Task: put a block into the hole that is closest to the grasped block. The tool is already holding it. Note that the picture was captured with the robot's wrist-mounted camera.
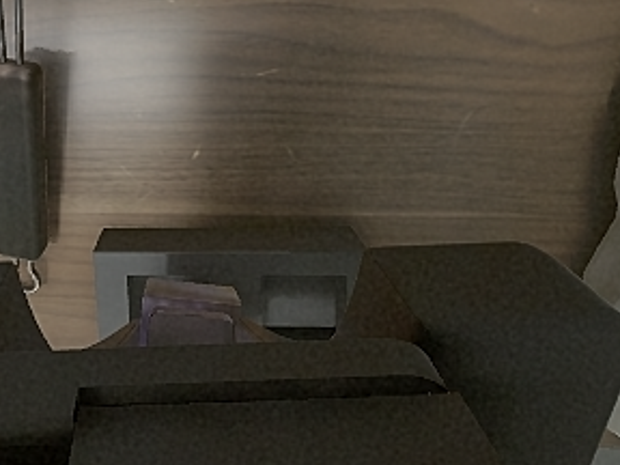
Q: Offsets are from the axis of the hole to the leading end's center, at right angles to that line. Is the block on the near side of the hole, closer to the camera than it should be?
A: Yes
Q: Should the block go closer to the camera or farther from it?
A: Farther
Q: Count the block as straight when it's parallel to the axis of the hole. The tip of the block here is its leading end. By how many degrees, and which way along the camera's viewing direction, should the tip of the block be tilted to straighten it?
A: 20° toward the camera
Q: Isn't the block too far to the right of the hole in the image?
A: Yes
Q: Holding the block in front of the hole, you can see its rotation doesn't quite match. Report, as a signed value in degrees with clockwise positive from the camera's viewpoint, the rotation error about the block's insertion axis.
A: +7 degrees
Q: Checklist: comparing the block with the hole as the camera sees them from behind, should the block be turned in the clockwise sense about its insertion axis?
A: No
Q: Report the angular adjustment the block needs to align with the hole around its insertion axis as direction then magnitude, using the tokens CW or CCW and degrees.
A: CCW 7
